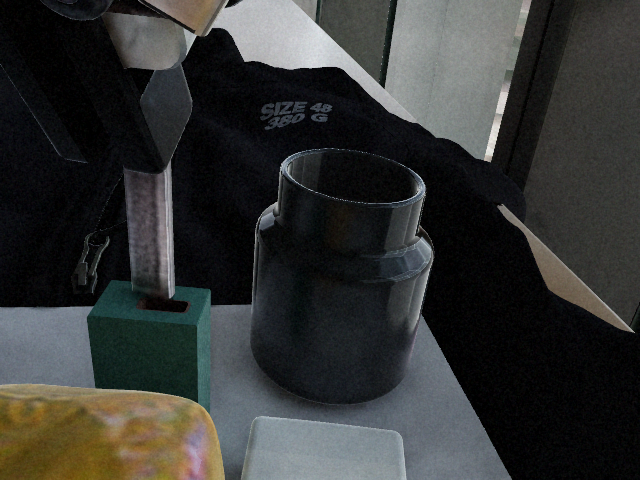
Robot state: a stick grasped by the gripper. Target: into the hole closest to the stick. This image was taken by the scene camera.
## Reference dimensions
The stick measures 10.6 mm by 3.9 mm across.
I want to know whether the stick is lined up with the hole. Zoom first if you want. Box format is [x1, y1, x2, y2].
[50, 140, 260, 350]
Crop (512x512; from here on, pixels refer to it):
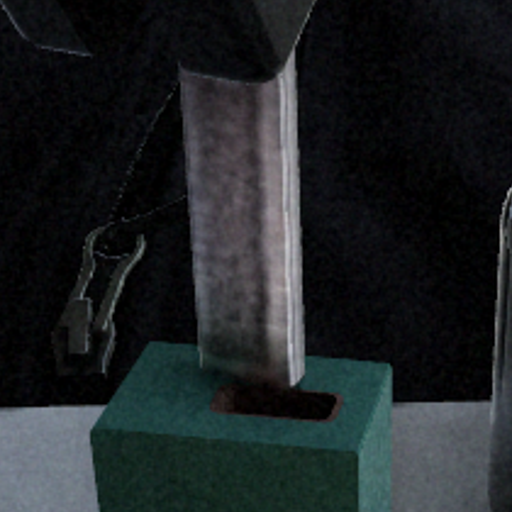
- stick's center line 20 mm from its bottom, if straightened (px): [244, 206]
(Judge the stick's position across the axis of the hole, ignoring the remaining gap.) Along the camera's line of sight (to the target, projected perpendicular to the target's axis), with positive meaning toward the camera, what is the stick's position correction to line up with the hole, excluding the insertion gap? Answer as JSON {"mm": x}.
{"mm": 5.0}
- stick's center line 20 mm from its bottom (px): [244, 205]
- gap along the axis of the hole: 0.1 mm
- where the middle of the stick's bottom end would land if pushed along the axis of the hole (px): [253, 377]
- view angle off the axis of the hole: 55°
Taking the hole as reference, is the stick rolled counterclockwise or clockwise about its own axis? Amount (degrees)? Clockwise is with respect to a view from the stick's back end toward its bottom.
11° clockwise
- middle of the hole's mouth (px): [277, 402]
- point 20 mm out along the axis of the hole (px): [269, 230]
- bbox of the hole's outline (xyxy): [213, 384, 339, 421]
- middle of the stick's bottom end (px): [253, 376]
